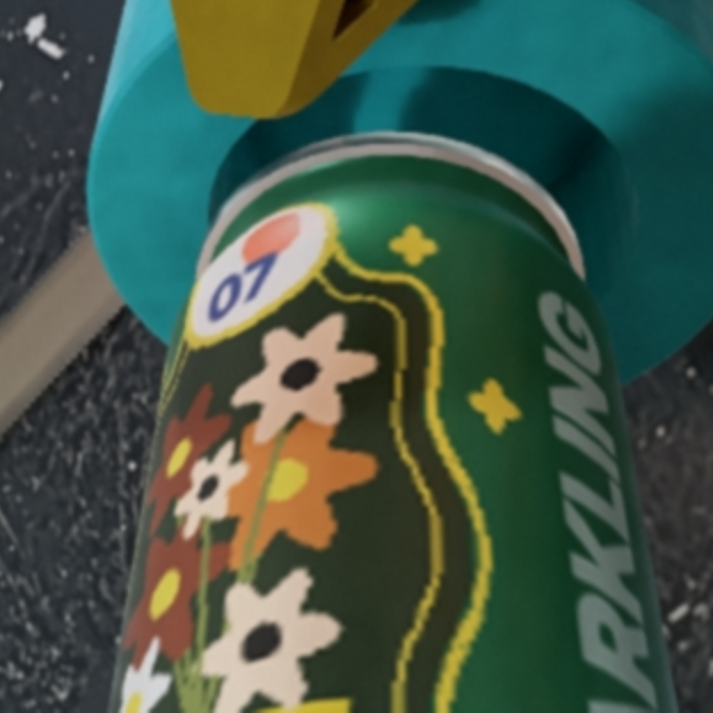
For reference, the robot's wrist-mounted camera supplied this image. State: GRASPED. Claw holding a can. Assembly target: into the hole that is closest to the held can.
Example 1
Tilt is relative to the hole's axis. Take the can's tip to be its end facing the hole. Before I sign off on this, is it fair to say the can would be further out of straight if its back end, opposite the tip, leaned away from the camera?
No

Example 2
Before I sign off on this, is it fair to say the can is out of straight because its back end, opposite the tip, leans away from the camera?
No

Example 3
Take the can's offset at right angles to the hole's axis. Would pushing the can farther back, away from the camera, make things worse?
Yes

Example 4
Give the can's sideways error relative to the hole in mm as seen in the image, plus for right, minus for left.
-4.4 mm
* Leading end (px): (389, 287)
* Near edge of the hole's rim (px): (424, 65)
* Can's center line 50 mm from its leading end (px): (391, 590)
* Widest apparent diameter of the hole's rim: 430 px
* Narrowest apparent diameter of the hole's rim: 299 px
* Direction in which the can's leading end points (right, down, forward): [0.02, -0.60, 0.80]
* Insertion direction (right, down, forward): [0.04, -0.69, 0.72]
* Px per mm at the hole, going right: 7.1
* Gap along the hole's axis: 9.7 mm
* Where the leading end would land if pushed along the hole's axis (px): (390, 235)
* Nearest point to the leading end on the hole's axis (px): (422, 282)
